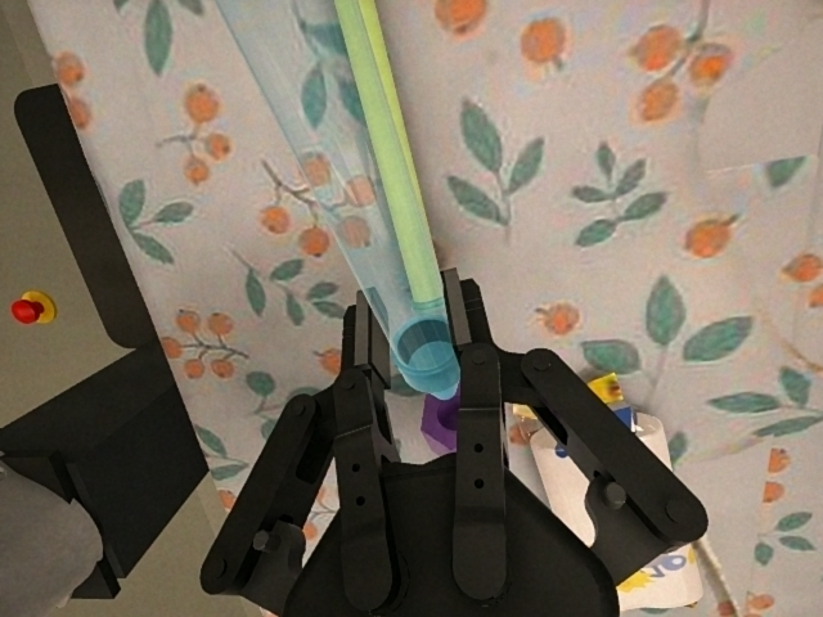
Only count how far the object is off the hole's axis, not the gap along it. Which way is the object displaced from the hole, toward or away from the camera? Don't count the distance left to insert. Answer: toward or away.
toward
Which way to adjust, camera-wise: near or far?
Far.
